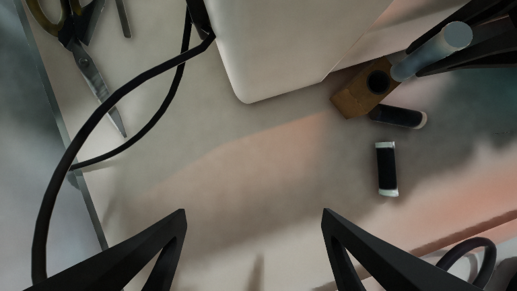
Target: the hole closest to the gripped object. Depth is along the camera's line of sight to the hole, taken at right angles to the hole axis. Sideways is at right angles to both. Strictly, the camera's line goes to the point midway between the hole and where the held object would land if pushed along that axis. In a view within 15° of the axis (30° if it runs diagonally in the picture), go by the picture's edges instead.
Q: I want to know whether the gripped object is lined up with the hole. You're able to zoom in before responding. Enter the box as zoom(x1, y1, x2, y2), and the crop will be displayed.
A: zoom(340, 0, 490, 150)
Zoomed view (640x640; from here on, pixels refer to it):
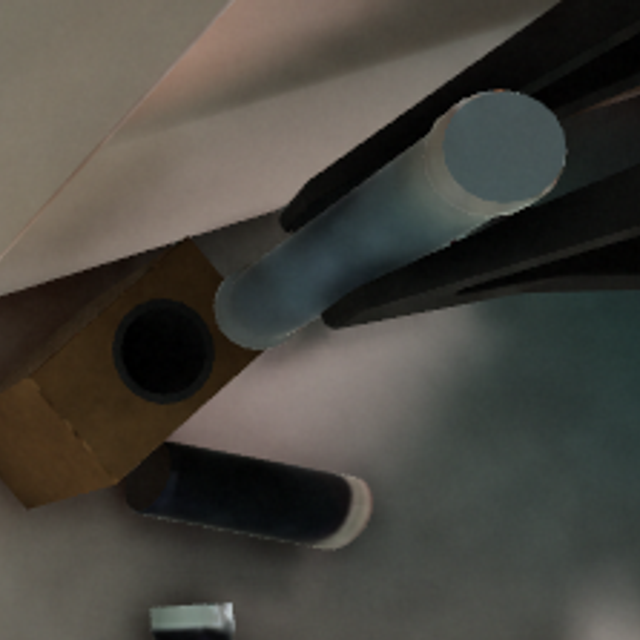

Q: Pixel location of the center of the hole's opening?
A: [163, 351]

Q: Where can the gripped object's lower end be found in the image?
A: [256, 308]

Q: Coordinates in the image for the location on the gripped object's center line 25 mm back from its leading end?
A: [356, 243]

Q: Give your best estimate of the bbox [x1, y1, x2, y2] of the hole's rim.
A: [121, 308, 205, 394]

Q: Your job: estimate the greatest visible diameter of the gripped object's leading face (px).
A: 90

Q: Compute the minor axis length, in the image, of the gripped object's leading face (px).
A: 83

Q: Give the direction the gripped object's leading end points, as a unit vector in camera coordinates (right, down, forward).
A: [0.07, 0.05, 1.00]

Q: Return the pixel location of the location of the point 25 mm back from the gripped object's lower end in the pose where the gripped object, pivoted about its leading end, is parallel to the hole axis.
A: [376, 249]

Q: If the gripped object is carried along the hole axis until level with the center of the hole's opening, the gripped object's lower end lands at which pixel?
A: [177, 348]

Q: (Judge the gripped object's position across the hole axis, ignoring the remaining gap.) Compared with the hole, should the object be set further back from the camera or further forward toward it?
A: Further forward

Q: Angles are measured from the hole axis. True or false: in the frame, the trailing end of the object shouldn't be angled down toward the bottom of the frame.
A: False

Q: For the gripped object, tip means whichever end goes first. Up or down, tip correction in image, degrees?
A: Up 5°

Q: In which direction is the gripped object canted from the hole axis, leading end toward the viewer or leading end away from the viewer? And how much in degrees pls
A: 5° away

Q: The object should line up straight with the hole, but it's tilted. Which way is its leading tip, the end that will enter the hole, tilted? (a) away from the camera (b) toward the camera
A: a
